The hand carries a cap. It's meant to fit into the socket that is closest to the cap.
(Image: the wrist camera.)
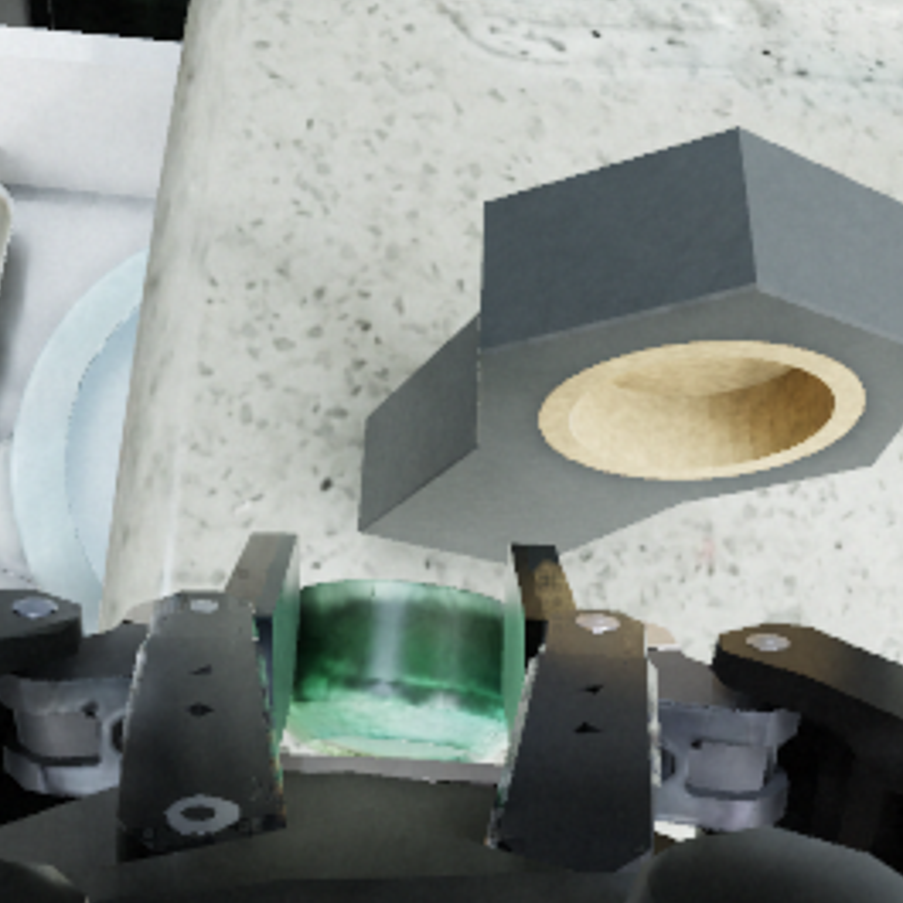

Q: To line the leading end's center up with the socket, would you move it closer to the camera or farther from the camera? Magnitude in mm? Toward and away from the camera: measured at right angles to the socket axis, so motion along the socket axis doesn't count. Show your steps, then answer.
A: Leading end at (403, 613), socket at (702, 418)
Gap along the axis ≈ 26.6 mm
Pushed straight in, it lands at (412, 461)
Its miss has a component of 41.6 px farther from the camera
Scale that way ≈ 2.44 px/mm
Offset = 41.6 / 2.44 = 17.0 mm
=> Closer, 17.0 mm
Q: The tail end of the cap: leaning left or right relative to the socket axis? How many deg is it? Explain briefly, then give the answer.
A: Leading end at (403, 613)
20 mm back along its center line: (393, 735)
If it were straight, that would be at (396, 735)
The difference has a component of 2.3 px left
At about 6.45 px/mm, that's 2.3 / 6.45 = 0.4 mm
Its tail end leans asin(0.4 / 20) = 1° that way, so its leading end points right
=> Left, 1 degree
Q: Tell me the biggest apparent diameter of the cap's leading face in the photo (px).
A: 245 px
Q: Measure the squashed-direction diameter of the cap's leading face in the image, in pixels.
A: 63 px
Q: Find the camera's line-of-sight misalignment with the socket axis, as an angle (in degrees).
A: 66 degrees
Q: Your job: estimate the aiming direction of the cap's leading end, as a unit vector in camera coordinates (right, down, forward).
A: [0.07, -0.83, 0.55]
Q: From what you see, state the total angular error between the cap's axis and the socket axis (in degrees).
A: 1 degree
